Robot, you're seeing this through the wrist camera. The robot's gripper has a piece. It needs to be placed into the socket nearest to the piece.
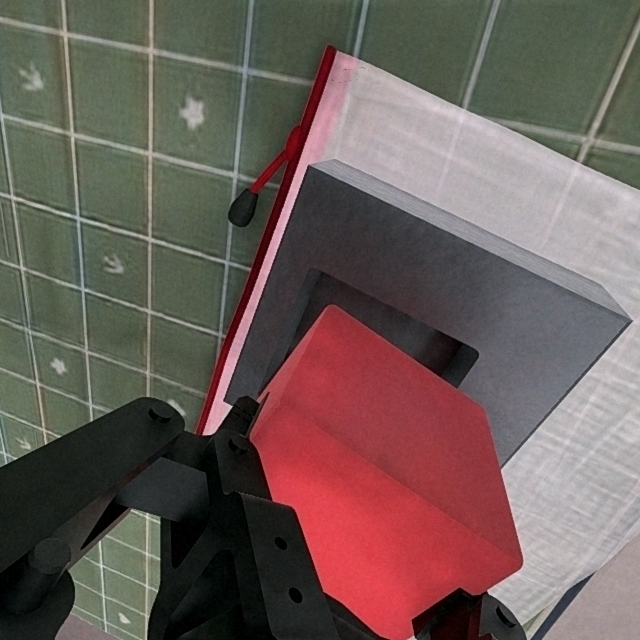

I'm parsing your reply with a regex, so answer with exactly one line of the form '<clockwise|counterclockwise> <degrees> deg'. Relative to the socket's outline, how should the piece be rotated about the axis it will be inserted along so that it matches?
counterclockwise 11 deg

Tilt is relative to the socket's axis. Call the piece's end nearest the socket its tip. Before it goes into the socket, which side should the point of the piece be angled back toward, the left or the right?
It should be angled back toward the right.

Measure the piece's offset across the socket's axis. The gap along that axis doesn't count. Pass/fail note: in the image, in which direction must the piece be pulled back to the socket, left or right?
Left

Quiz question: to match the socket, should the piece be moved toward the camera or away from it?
Toward it

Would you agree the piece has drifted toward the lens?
No

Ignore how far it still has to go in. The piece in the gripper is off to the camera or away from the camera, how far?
Away from the camera, 3.1 mm.
